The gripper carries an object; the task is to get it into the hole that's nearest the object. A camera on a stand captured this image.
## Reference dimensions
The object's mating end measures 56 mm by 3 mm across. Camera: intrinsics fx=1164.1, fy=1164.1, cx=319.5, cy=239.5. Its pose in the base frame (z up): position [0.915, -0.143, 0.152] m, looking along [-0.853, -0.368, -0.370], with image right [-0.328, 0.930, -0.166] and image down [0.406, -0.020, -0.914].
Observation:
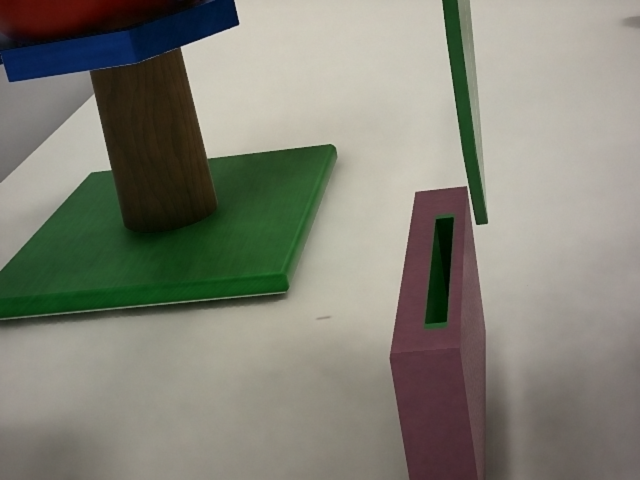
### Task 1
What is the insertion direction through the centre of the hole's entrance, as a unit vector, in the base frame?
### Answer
[0.00, 0.00, -1.00]
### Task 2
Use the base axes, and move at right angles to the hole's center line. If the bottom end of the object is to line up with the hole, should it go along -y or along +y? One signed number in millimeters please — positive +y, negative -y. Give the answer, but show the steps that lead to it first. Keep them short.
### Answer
Move right ≈ -10.8 mm, along [-0.27, 0.96, 0.00]
Move to the far side ≈ -20.4 mm, along [-0.96, -0.27, 0.00]
y: -10.8 × 0.96 + -20.4 × -0.27 = -4.9 mm
Answer: -4.9
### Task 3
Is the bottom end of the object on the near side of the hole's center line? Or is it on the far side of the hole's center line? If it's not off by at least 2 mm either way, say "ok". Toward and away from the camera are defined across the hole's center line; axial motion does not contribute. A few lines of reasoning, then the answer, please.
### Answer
Leading end at (482, 224), hole at (440, 265)
Gap along the axis ≈ 0.3 mm
Pushed straight in, it lands at (482, 225)
Its miss has a component of 34.0 px to the far side
Scale that way ≈ 1.66 px/mm
Offset = 34.0 / 1.66 = 20.5 mm
Answer: Far side
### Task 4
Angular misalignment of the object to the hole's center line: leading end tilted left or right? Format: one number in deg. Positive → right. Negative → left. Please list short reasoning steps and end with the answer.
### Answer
Leading end at (482, 224)
30 mm back along its center line: (469, 103)
If it were straight, that would be at (467, 106)
The difference has a component of 2.2 px right
At about 4.31 px/mm, that's 2.2 / 4.31 = 0.5 mm
Its back end leans asin(0.5 / 30) = 1° that way, so its leading end points left
Answer: -1
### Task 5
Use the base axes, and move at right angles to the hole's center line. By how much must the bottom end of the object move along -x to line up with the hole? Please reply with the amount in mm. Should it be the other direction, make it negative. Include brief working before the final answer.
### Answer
Move right ≈ -10.8 mm, along [-0.27, 0.96, 0.00]
Move to the far side ≈ -20.4 mm, along [-0.96, -0.27, 0.00]
x: -10.8 × -0.27 + -20.4 × -0.96 = 22.5 mm
Answer: -22.5
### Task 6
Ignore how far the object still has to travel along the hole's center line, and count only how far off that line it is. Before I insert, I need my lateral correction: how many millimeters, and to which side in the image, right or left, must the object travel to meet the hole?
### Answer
10.8 mm, left
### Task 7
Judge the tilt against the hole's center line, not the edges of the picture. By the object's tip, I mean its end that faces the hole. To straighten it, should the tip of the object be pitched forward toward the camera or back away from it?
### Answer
The tip should be pitched back away from the camera.
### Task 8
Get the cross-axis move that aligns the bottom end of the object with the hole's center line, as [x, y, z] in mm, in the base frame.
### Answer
[22.6, -4.8, 0.0]
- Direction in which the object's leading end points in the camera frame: [0.14, 0.94, 0.30]
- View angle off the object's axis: 72°
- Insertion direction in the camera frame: [0.17, 0.91, 0.37]
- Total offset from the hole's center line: 23.1 mm
